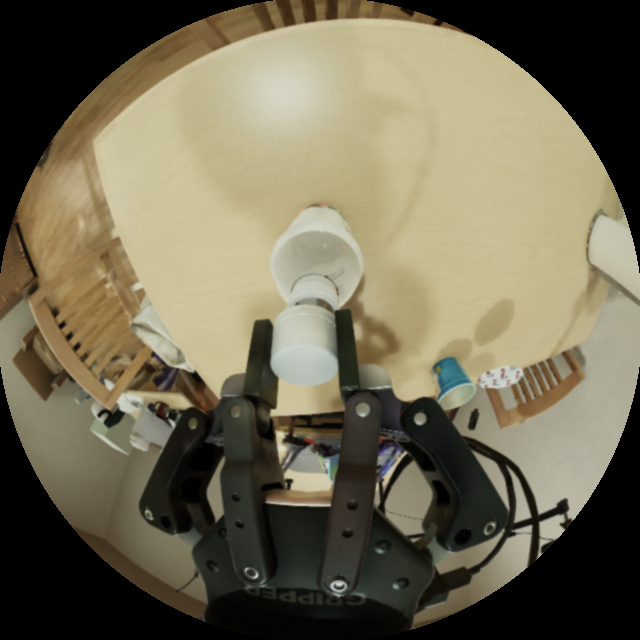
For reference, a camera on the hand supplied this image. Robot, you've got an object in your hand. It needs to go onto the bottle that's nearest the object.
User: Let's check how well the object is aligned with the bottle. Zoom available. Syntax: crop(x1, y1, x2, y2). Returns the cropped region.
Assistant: crop(230, 270, 360, 400)
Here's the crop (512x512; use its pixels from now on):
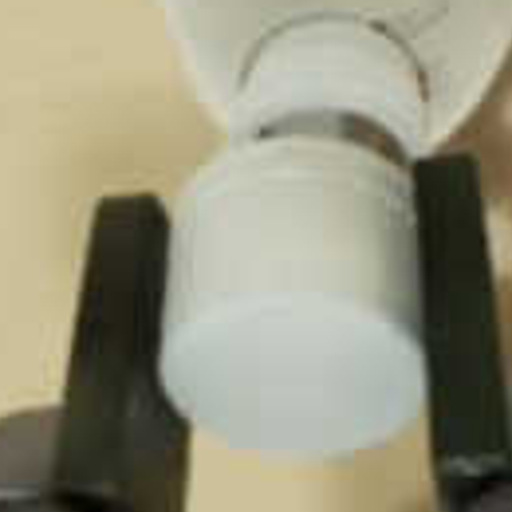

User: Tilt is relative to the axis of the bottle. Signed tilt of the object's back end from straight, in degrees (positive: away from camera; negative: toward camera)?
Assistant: +6°

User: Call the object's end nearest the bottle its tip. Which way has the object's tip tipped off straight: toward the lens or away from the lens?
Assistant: Toward the lens, by 6°.

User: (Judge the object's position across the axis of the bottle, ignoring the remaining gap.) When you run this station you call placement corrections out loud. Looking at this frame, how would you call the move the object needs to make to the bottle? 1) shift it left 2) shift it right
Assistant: 2

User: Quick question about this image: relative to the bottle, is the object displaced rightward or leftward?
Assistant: It's displaced leftward.

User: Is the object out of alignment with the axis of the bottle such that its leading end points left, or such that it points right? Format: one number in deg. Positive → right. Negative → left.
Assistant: -1

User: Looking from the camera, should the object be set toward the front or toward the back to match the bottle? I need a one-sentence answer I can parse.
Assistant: It should be set toward the front.

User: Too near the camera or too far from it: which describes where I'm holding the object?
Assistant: Too far from it.
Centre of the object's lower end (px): (303, 237)
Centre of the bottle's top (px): (325, 184)
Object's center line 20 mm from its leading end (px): (295, 365)
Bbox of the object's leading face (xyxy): [173, 133, 435, 322]
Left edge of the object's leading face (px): (173, 227)
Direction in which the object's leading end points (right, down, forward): [0.01, -0.67, 0.74]
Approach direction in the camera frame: [0.02, -0.59, 0.81]
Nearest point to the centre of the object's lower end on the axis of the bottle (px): (324, 194)
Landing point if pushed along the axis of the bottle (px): (305, 226)
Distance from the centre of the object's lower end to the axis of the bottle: 7 mm
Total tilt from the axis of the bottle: 6°
